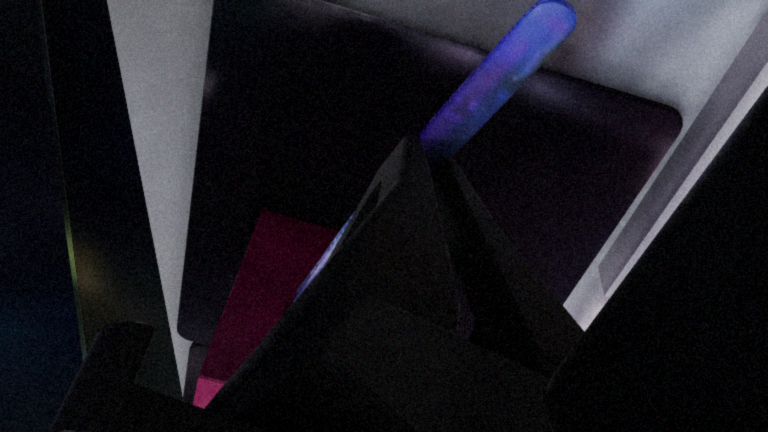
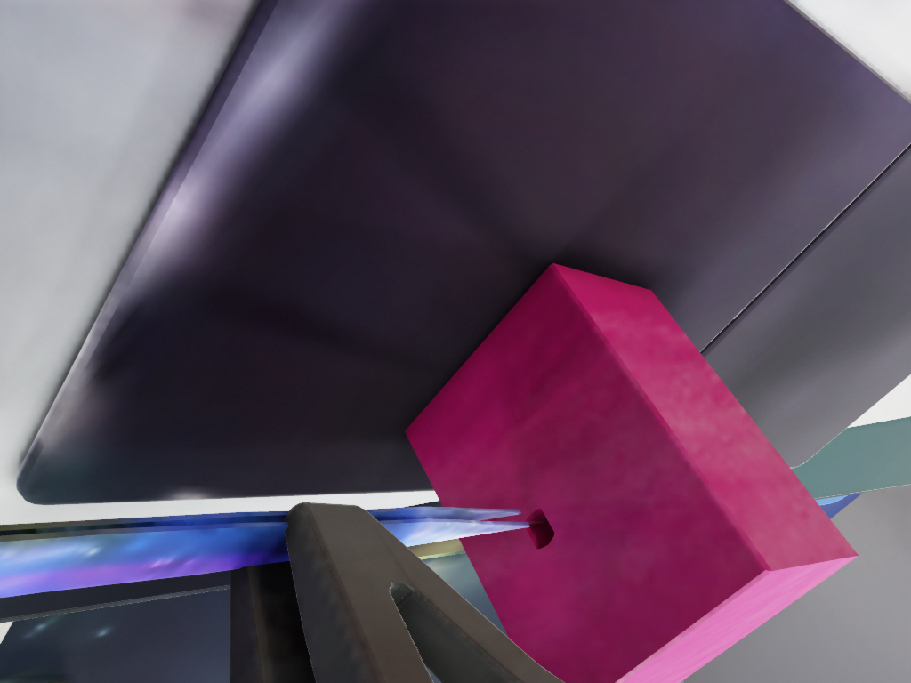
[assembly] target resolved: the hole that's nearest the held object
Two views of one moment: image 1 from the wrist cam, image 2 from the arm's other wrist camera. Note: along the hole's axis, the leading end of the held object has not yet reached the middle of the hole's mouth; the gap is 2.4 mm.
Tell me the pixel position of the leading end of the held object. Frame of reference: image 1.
(295, 296)
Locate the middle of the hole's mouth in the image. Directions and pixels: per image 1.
(293, 308)
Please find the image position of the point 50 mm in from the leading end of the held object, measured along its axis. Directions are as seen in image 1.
(365, 220)
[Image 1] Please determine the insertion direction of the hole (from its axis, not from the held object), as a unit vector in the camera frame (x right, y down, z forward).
[-0.29, 0.72, 0.63]
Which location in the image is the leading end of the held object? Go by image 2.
(523, 518)
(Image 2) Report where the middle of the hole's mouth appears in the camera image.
(539, 529)
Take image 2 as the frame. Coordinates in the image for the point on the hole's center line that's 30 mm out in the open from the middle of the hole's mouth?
(438, 536)
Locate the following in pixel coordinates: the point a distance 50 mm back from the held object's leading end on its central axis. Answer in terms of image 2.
(404, 528)
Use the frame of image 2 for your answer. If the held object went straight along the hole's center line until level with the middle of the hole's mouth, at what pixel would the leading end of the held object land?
(530, 517)
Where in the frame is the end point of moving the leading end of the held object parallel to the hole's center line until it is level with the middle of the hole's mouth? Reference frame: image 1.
(294, 301)
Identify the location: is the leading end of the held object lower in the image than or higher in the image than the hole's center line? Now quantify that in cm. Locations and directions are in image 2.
Higher, 0.26 cm
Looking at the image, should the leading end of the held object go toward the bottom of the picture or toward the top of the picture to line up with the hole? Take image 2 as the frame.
Down
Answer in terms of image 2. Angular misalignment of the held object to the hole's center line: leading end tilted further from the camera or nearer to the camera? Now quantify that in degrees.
Further, 17 deg
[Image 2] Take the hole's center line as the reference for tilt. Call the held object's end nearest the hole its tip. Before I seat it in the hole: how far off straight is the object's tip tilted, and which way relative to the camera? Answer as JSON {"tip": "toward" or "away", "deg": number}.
{"tip": "away", "deg": 17}
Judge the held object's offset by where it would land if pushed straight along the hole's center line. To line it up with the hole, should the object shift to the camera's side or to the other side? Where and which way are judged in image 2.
the camera's side
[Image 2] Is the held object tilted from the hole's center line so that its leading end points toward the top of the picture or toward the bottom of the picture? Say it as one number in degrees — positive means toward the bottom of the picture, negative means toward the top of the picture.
-1
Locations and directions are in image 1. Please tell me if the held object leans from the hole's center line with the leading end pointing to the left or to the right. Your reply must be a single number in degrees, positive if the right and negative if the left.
-14
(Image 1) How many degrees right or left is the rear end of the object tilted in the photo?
14° right.
